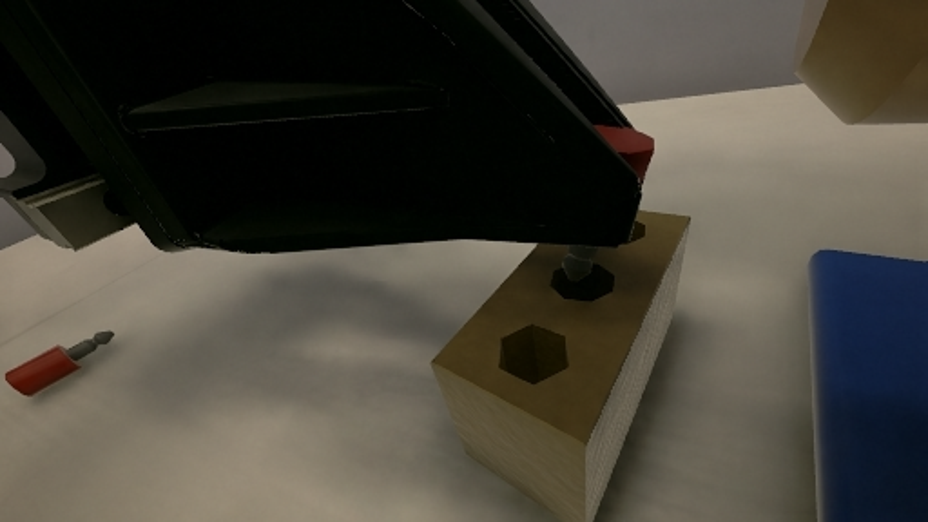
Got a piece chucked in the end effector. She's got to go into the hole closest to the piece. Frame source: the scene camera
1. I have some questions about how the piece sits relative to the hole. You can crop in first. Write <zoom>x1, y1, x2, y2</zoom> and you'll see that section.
<zoom>430, 70, 730, 370</zoom>
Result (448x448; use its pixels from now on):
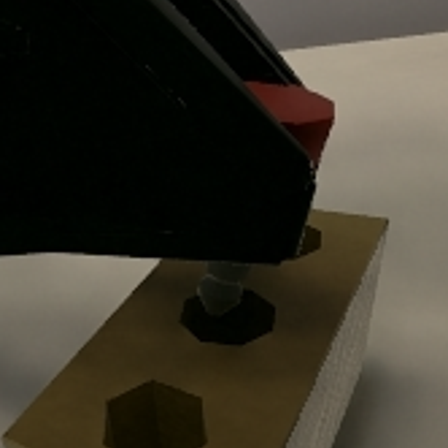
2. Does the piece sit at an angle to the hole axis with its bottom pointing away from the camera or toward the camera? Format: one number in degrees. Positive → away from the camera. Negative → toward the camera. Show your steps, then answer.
If it were straight, the piece would be seen about 51° from end-on
It's seen about 50° from end-on
Its back end leans 51 - 50 = 1° toward the camera, so its bottom points away from the camera
=> 1
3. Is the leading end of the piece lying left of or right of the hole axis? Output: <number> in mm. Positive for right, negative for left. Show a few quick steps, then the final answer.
Bottom at (214, 311), hole at (226, 314)
Gap along the axis ≈ 0.8 mm
Pushed straight in, it lands at (214, 315)
Its miss has a component of 12.7 px left
Scale that way ≈ 7.05 px/mm
Offset = 12.7 / 7.05 = 1.8 mm
=> -1.8
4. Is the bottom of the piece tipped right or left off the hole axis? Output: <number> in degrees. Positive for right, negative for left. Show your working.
Bottom at (214, 311)
30 mm back along its center line: (272, 112)
If it were straight, that would be at (207, 110)
The difference has a component of 65.2 px right
At about 9.37 px/mm, that's 65.2 / 9.37 = 7.0 mm
Its back end leans asin(7.0 / 30) = 13° that way, so its bottom points left
=> -13
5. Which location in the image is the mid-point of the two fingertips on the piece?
(316, 104)
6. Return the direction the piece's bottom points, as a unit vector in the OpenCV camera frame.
[-0.02, 0.77, 0.64]
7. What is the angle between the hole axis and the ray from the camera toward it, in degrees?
51 deg
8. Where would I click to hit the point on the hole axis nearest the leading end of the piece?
(226, 310)
